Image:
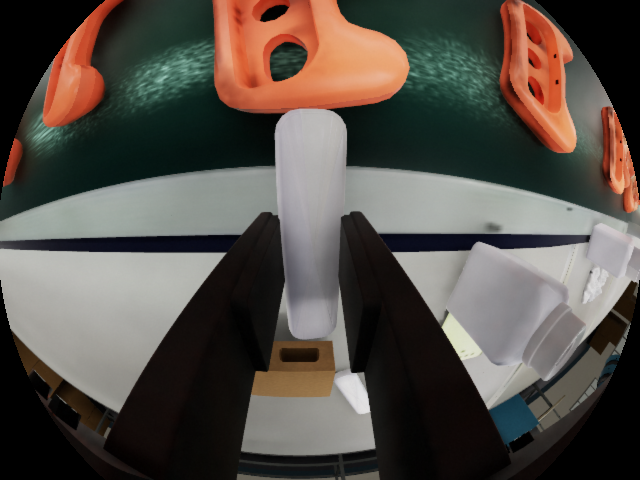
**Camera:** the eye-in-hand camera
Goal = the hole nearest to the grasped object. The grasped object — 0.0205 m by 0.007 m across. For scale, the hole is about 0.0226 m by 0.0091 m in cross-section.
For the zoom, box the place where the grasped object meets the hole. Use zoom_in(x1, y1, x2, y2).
zoom_in(140, 130, 440, 430)
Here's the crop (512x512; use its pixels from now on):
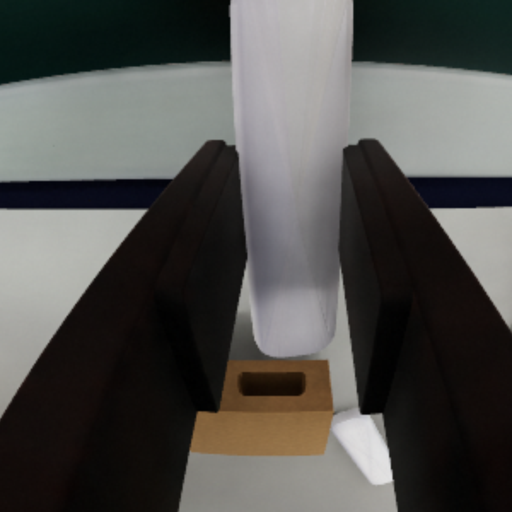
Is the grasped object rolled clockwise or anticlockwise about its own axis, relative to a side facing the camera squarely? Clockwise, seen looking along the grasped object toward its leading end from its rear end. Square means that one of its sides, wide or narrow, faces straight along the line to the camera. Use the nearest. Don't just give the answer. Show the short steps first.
Across its leading end, its midline runs from [267, 352] to [322, 345]
Square to the camera, that would run from [267, 349] to [323, 348]
So it's rolled about 8° anticlockwise
Final answer: anticlockwise
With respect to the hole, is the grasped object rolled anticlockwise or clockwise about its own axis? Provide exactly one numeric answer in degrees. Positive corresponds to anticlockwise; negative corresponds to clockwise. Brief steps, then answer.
Across its leading end, its midline runs from [267, 352] to [322, 345]
Matched to the hole, that would run from [267, 350] to [323, 348]
So it's rolled about 7° anticlockwise
Final answer: 7
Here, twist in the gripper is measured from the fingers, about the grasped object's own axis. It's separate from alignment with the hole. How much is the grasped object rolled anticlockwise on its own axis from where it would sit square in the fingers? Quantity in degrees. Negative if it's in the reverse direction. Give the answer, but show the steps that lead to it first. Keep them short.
Across its leading end, its midline runs from [267, 352] to [322, 345]
Square in the fingers, that would run from [267, 349] to [323, 349]
So it's rolled about 10° anticlockwise
Final answer: 10
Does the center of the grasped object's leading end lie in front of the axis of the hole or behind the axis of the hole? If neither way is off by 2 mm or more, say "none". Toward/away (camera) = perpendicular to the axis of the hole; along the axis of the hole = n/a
in front
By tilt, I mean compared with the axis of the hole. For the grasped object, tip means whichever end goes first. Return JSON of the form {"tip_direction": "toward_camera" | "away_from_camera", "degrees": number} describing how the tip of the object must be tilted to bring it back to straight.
{"tip_direction": "away_from_camera", "degrees": 7}
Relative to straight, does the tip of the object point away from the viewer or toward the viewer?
toward
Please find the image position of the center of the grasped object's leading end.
[295, 349]
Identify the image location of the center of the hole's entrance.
[271, 384]
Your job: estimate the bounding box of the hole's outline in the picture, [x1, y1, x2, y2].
[237, 372, 306, 396]
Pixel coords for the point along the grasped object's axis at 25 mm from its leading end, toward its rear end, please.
[293, 277]
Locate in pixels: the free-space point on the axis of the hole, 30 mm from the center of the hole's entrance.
[266, 334]
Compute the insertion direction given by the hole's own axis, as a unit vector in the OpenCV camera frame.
[-0.02, 0.84, 0.55]
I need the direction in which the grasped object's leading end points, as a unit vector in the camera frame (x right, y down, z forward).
[-0.01, 0.90, 0.44]
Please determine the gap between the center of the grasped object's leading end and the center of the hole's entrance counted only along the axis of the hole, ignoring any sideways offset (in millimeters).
29.3
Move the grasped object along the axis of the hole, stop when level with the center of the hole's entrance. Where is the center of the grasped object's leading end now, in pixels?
[295, 396]
